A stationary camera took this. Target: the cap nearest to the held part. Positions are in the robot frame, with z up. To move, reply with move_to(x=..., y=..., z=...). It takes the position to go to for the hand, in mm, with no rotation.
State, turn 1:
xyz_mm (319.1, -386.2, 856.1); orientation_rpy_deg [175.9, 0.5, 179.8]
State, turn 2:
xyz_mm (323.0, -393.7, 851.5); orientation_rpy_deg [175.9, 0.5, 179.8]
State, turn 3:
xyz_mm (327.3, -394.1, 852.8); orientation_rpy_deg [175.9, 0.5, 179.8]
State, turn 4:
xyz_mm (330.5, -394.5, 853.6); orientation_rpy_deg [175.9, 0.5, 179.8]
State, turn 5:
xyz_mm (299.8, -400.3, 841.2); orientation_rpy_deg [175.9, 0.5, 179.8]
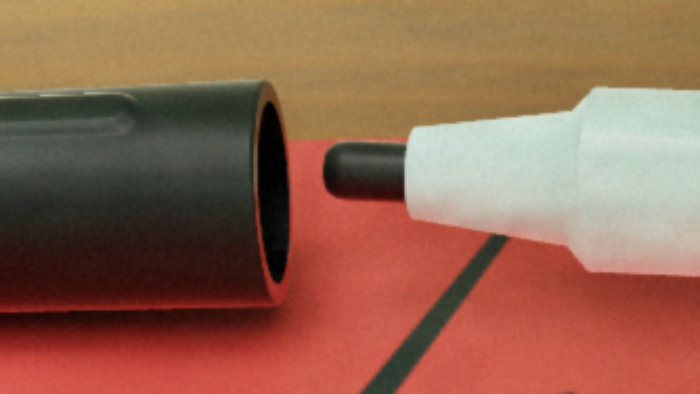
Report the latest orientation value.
[175.9, 0.5, 179.8]
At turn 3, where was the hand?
(327.3, -394.1, 852.8)
